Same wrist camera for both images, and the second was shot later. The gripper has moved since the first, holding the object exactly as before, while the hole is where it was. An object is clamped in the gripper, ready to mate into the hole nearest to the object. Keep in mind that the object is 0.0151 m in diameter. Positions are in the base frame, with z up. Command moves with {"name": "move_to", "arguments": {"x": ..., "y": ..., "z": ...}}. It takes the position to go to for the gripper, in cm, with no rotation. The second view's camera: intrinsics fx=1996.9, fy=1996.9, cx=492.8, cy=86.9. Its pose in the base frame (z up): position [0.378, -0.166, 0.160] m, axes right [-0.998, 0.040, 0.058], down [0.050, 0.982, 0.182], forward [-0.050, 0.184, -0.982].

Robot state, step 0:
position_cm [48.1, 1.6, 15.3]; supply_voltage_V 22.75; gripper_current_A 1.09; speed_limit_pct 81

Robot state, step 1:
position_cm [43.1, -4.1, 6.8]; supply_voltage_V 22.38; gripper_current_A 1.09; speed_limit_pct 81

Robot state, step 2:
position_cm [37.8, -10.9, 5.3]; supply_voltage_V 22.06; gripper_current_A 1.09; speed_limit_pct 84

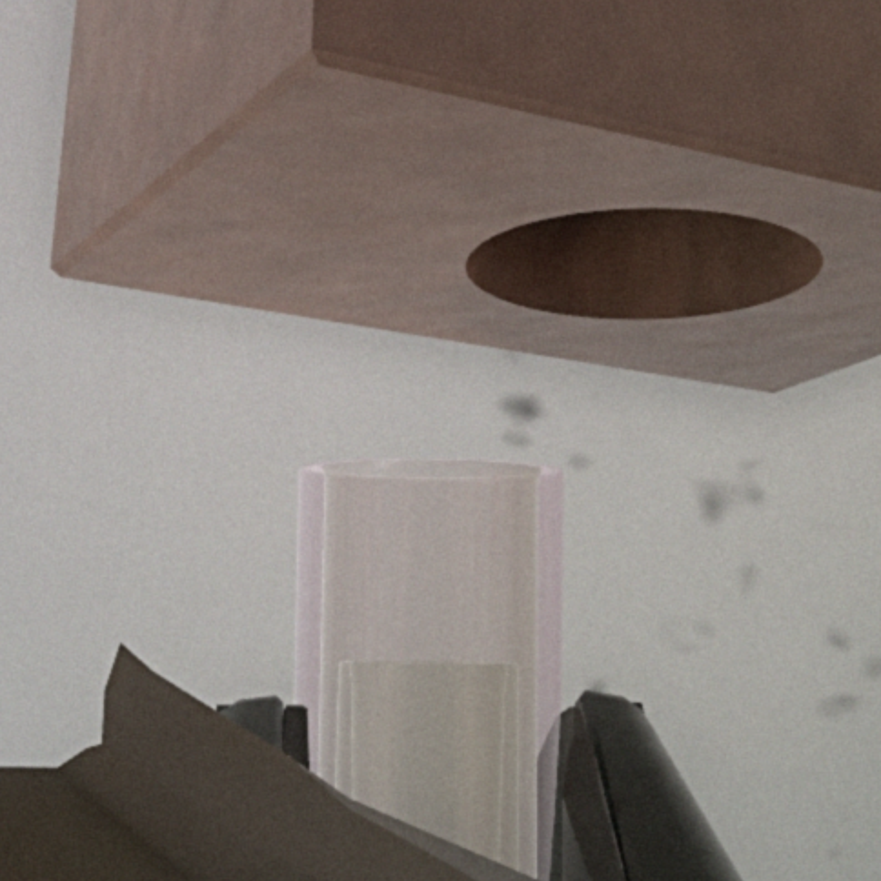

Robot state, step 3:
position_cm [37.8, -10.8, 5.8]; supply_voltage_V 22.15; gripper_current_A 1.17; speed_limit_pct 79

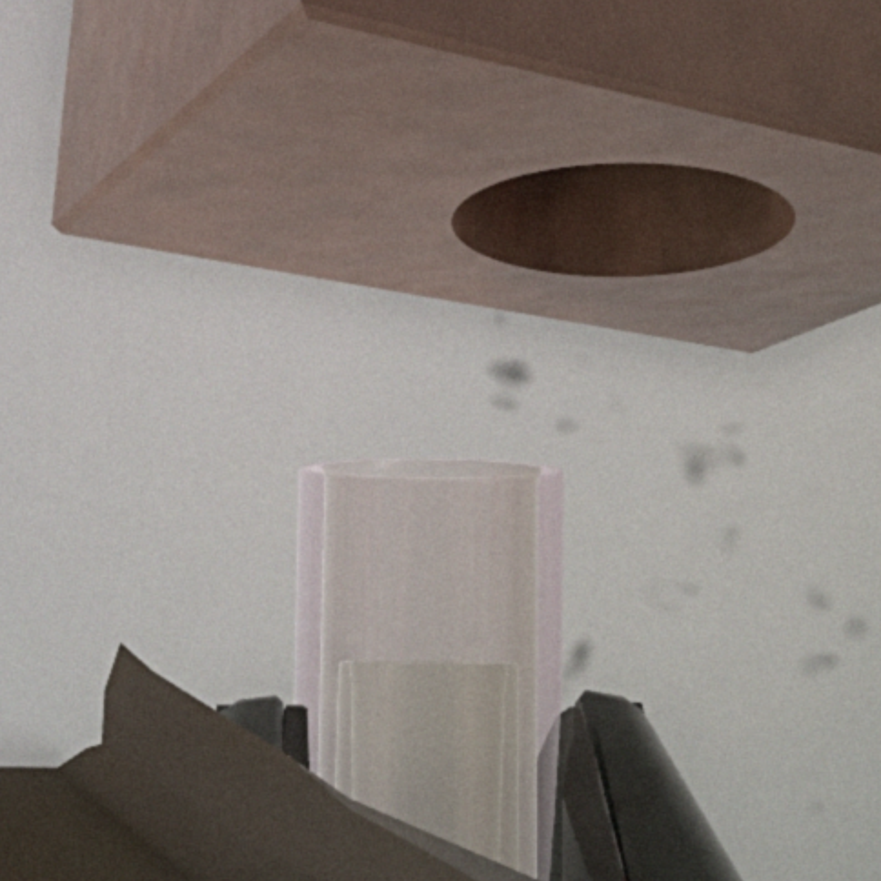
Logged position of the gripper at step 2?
[37.8, -10.9, 5.3]

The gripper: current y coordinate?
-10.8 cm

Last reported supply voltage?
22.15 V
